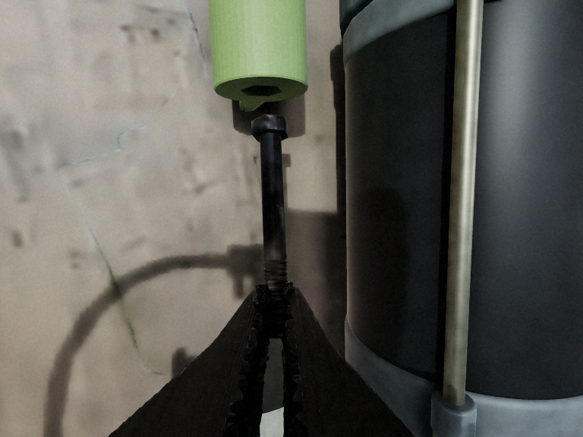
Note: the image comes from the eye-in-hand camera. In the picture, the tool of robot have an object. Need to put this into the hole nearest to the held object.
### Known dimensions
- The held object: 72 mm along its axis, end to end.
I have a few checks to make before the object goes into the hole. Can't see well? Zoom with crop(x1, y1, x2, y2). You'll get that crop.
crop(220, 50, 420, 250)
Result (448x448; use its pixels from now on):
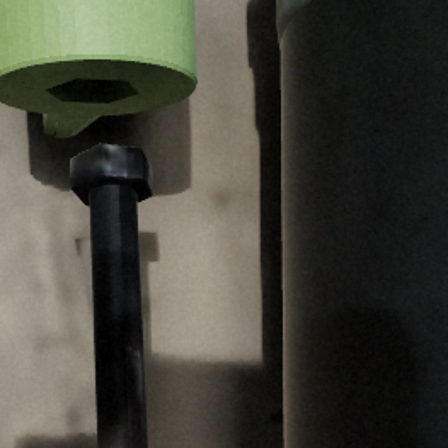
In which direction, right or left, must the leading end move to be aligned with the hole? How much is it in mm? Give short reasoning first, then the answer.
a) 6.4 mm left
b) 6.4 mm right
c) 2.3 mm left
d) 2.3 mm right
Leading end at (111, 161), hole at (93, 91)
Gap along the axis ≈ 10.5 mm
Pushed straight in, it lands at (108, 91)
Its miss has a component of 15.1 px right
Scale that way ≈ 6.52 px/mm
Offset = 15.1 / 6.52 = 2.3 mm
So: c
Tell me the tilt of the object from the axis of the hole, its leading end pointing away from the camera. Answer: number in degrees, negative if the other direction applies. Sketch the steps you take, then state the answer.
If it were straight, the object would be seen about 80° from end-on
It's seen about 64° from end-on
Its rear end leans 80 - 64 = 16° toward the camera, so its leading end points away from the camera
So: 16
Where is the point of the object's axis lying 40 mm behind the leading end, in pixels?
(121, 415)
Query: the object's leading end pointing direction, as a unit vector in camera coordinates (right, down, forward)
[-0.05, -0.99, 0.16]
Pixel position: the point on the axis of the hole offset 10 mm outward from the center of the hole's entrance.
(96, 158)
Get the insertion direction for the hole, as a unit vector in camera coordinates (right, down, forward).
[-0.04, -0.99, -0.13]
